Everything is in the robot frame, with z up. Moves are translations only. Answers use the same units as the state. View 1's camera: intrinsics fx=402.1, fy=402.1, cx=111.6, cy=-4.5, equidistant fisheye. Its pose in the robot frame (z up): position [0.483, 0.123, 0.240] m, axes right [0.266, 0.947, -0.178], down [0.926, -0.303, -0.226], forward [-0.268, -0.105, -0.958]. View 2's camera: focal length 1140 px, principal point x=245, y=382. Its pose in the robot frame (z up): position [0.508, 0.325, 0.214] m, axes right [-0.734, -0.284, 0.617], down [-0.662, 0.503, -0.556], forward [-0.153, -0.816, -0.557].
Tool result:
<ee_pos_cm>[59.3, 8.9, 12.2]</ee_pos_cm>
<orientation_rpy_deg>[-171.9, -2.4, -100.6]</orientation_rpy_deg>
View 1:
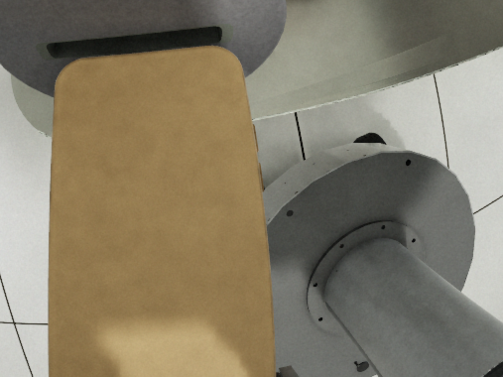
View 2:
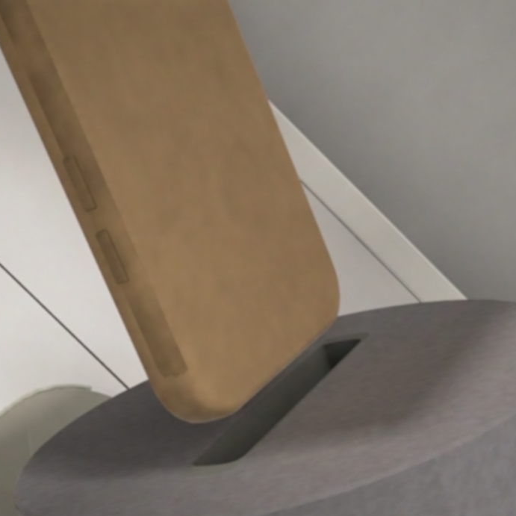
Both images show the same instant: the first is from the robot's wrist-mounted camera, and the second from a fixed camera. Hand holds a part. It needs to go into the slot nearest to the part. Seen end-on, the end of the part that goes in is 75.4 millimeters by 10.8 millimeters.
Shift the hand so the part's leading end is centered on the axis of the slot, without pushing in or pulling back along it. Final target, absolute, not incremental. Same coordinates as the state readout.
[59.3, 8.3, 12.0]
